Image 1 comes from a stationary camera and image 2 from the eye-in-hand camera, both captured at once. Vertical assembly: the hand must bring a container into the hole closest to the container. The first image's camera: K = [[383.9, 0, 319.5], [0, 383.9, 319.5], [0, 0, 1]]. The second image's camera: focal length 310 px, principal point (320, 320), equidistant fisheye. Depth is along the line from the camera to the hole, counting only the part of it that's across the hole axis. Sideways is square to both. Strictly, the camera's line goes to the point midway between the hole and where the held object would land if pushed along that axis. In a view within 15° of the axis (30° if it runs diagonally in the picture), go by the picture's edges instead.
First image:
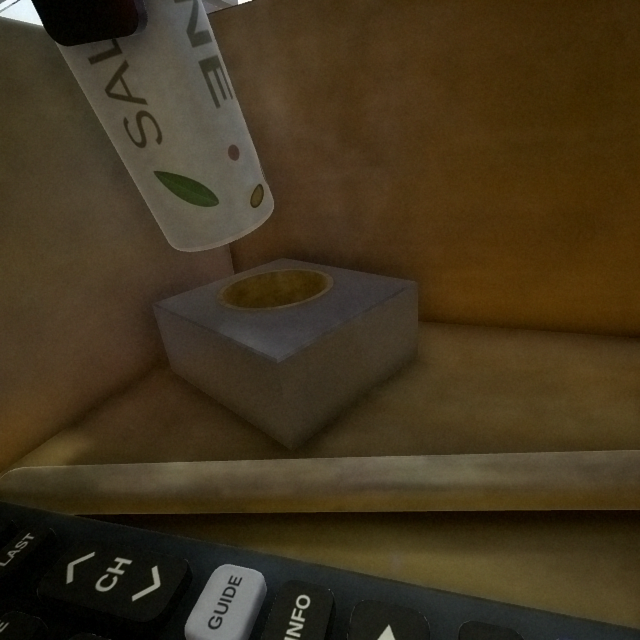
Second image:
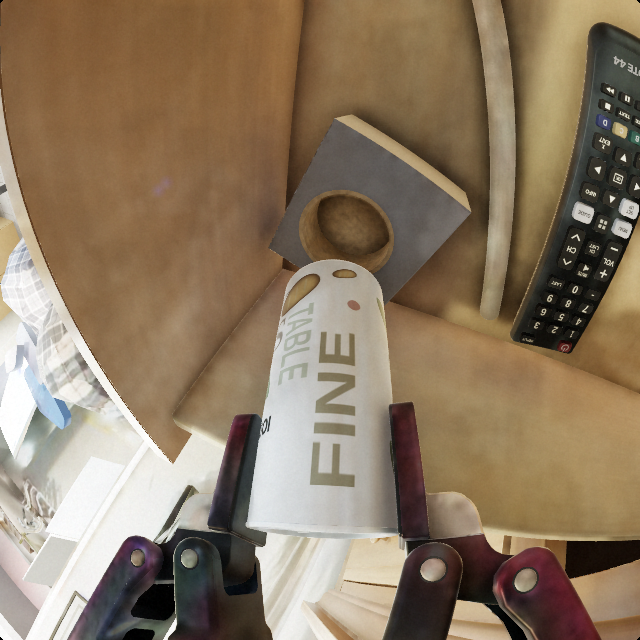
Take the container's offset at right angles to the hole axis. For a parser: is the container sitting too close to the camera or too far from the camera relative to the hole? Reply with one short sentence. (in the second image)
It is too far from the camera.
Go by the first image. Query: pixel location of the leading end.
(223, 224)
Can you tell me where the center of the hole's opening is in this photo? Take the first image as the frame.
(275, 286)
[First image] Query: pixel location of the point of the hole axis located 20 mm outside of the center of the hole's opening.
(267, 235)
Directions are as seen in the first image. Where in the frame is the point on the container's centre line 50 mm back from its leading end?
(152, 68)
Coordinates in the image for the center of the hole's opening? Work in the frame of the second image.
(344, 236)
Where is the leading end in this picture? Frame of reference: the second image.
(333, 295)
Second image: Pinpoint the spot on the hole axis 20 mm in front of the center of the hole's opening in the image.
(332, 257)
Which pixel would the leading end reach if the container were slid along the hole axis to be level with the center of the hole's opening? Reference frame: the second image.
(348, 265)
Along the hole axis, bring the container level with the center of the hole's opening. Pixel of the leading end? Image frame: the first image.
(237, 289)
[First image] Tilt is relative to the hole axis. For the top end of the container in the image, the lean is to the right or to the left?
left
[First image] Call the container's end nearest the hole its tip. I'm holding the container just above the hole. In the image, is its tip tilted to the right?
Yes
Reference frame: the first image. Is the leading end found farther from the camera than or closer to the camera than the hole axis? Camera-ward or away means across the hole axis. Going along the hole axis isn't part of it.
Farther
